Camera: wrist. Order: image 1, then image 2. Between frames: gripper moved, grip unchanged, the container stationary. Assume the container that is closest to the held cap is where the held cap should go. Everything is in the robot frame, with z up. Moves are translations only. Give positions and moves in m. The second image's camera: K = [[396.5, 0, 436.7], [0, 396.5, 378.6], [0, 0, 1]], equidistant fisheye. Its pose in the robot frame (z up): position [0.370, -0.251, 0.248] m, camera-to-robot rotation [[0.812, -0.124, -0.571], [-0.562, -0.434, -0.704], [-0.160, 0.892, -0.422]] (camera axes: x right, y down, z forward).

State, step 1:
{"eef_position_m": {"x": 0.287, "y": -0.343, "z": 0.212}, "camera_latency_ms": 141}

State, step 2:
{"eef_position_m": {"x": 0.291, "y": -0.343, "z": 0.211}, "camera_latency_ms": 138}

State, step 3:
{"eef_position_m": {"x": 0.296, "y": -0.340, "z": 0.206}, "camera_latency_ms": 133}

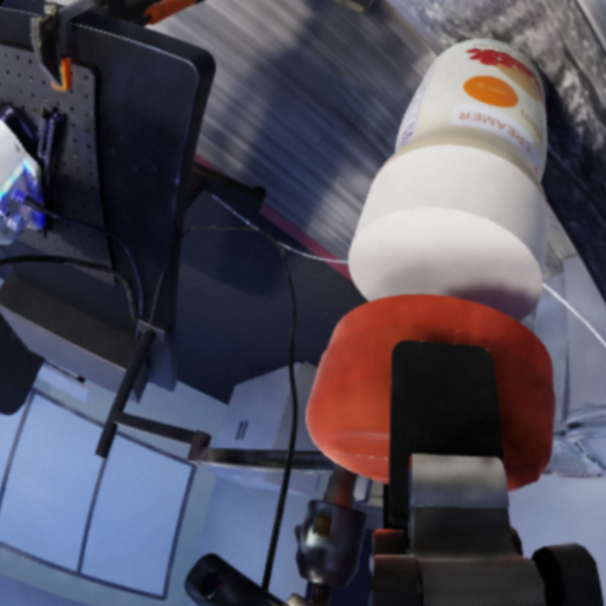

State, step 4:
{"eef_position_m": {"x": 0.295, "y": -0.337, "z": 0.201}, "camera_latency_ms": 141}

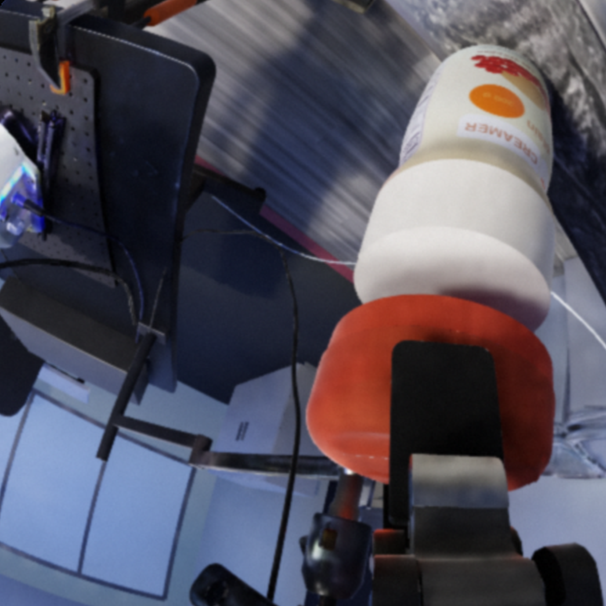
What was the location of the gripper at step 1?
{"x": 0.287, "y": -0.343, "z": 0.212}

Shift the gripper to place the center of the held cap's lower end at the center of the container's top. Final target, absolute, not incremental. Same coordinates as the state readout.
{"x": 0.300, "y": -0.329, "z": 0.181}
